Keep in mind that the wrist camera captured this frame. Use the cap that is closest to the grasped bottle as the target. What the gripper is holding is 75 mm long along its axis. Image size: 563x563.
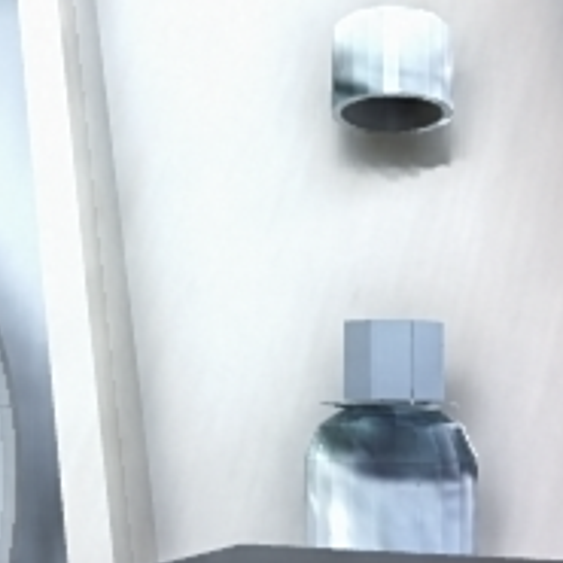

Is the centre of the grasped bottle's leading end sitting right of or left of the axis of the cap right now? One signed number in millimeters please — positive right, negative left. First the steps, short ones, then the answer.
Leading end at [394, 322], cap at [392, 114]
Gap along the axis ≈ 31.8 mm
Pushed straight in, it lands at [392, 91]
Its miss has a component of 0.9 px right
Scale that way ≈ 7.13 px/mm
Offset = 0.9 / 7.13 = 0.1 mm
=> 0.1
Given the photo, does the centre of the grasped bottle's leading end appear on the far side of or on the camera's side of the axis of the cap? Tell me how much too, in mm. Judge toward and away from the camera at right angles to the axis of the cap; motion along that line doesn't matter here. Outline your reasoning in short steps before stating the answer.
Leading end at [394, 322], cap at [392, 114]
Gap along the axis ≈ 31.8 mm
Pushed straight in, it lands at [392, 91]
Its miss has a component of 22.6 px towards the camera
Scale that way ≈ 2.51 px/mm
Offset = 22.6 / 2.51 = 9.0 mm
=> Camera's side, 9.0 mm
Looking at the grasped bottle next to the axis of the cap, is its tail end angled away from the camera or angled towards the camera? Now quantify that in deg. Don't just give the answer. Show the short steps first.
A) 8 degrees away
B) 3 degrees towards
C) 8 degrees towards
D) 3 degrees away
If it were straight, the grasped bottle would be seen about 79° from end-on
It's seen about 87° from end-on
Its tail end leans 87 - 79 = 8° away from the camera, so its leading end points towards the camera
=> A
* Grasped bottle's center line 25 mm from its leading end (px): [395, 526]
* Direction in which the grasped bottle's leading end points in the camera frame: [0.01, -0.97, 0.22]
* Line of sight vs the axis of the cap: 70 degrees
